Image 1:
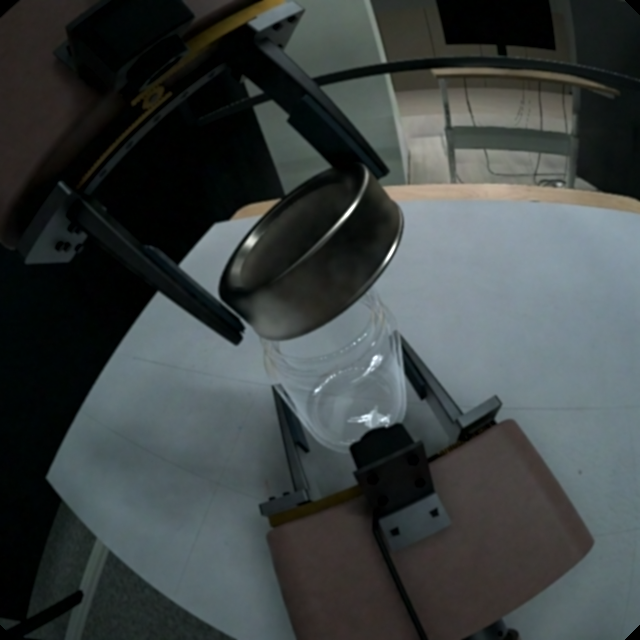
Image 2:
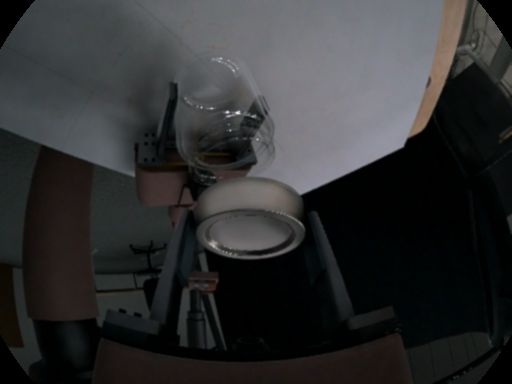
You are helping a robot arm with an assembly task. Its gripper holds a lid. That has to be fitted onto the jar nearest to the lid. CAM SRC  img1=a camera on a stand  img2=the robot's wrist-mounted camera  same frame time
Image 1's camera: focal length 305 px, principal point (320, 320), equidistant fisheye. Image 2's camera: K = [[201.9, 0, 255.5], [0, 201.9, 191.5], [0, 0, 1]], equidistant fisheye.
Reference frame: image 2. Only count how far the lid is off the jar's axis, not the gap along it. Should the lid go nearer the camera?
Yes
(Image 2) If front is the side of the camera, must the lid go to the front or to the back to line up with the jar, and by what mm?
To the front, 12.1 mm.
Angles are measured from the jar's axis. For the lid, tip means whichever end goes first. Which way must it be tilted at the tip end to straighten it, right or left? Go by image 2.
left
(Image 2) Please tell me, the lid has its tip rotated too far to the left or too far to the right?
Too far to the right.
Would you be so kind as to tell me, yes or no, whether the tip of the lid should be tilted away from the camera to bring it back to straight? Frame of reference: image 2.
No
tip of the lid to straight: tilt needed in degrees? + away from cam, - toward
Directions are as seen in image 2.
-18°
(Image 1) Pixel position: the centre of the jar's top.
(316, 310)
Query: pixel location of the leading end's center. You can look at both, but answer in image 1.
(319, 260)
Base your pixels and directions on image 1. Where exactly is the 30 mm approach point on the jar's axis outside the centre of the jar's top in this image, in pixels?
(296, 260)
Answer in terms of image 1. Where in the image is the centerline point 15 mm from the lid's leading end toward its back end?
(294, 234)
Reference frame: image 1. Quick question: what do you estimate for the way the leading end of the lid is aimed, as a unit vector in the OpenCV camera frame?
[0.61, 0.56, 0.56]
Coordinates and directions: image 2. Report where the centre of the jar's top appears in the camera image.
(233, 166)
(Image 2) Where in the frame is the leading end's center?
(250, 213)
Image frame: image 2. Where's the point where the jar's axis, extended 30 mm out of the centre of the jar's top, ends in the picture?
(244, 206)
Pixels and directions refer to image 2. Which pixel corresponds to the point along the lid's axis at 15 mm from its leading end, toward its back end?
(250, 232)
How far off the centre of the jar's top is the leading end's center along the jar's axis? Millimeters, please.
31.8 mm
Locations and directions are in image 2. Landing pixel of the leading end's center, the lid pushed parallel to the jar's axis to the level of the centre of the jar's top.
(238, 173)
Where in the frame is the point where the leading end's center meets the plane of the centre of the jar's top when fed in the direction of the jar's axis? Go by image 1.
(338, 315)
